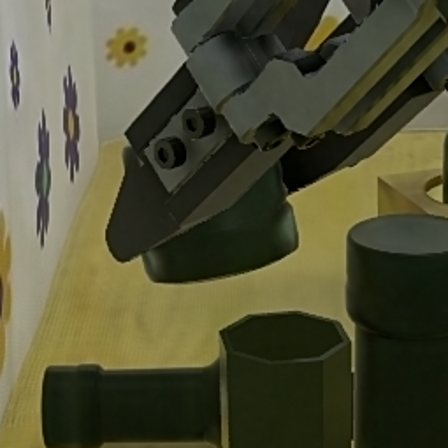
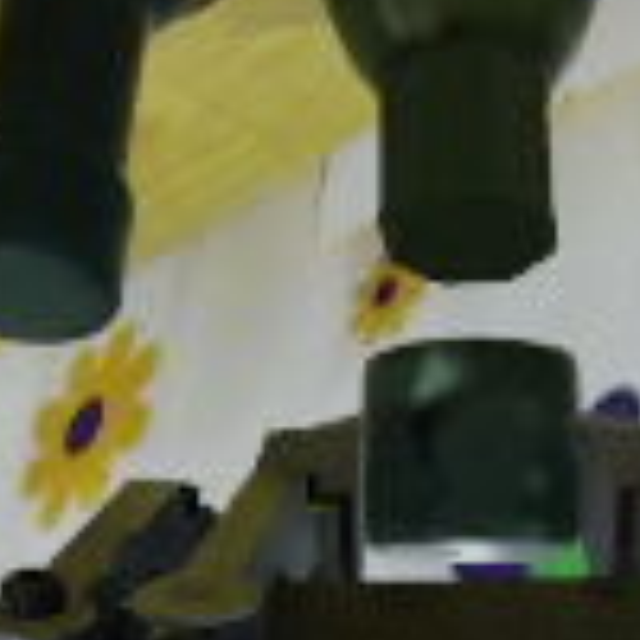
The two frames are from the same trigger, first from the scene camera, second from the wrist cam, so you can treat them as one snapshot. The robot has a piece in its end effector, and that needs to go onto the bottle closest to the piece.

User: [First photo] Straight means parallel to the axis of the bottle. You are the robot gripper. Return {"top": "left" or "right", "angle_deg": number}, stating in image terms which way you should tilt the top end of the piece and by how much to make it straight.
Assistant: {"top": "right", "angle_deg": 11.3}

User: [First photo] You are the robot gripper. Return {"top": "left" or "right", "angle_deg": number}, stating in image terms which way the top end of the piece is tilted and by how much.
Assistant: {"top": "left", "angle_deg": 11.3}

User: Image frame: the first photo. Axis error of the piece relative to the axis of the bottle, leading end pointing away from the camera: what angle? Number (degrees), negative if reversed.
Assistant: -10.6

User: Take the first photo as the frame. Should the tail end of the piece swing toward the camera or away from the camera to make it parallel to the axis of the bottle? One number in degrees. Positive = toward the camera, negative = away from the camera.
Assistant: +10.6

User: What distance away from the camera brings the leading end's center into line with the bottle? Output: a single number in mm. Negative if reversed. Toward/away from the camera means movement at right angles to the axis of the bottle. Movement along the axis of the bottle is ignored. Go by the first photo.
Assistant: -10.3

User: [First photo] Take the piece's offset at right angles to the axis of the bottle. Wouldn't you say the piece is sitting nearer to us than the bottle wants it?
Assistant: No
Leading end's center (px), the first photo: (225, 266)
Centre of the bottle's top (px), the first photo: (283, 336)
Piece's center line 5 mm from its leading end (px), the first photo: (219, 242)
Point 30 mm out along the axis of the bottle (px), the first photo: (281, 190)
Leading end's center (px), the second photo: (470, 358)
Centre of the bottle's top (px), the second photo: (469, 238)
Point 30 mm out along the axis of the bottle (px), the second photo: (474, 427)
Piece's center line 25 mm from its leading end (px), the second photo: (472, 527)
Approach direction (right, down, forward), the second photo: [0.02, -0.78, 0.63]
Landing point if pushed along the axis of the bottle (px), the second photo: (469, 295)
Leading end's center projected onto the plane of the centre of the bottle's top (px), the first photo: (226, 316)

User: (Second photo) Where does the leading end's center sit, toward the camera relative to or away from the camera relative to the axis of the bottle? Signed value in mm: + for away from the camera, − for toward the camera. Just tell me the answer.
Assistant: +15.4

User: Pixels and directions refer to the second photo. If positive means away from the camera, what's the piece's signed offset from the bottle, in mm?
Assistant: +15.4 mm
